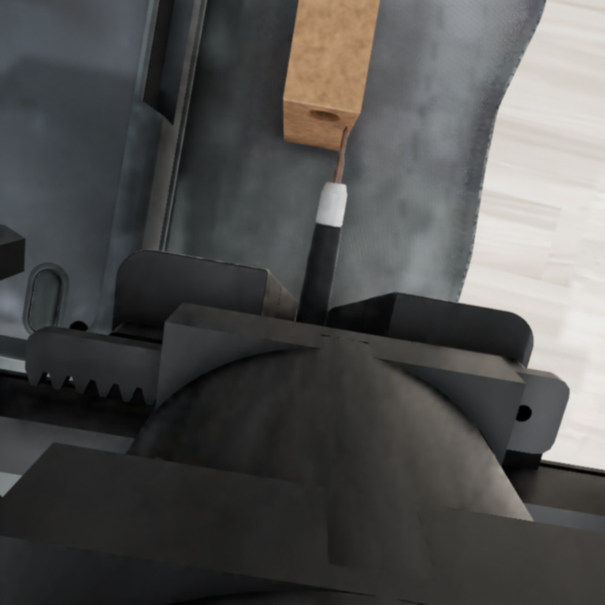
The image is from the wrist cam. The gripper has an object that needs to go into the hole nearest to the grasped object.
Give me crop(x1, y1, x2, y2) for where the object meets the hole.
crop(260, 80, 400, 220)
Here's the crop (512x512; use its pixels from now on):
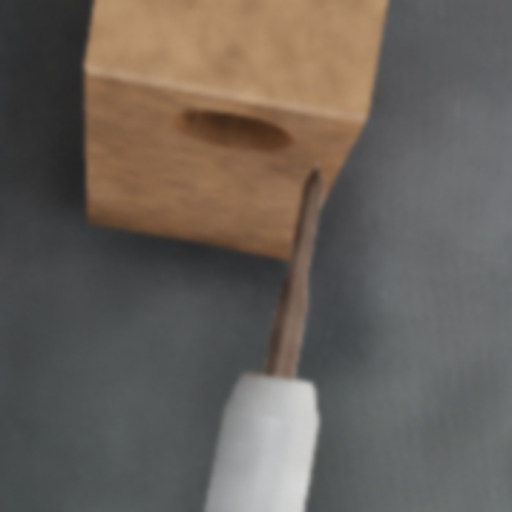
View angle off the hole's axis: 75°
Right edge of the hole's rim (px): (293, 141)
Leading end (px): (318, 160)
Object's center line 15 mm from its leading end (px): (283, 352)
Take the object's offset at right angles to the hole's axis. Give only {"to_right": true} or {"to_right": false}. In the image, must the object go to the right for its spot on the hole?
{"to_right": false}
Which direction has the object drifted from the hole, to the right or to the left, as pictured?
It has drifted to the right.
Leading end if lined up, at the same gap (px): (231, 133)
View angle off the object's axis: 86°
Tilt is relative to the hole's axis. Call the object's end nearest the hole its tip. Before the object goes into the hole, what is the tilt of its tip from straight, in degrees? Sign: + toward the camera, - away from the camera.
+10°
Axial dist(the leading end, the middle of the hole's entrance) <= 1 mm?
Yes
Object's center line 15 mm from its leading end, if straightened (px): (286, 350)
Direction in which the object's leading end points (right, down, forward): [0.17, -0.95, -0.25]
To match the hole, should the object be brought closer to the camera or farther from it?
Closer
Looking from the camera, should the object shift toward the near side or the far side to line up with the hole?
Near side
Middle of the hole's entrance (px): (231, 131)
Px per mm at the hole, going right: 12.9
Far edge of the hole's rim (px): (230, 147)
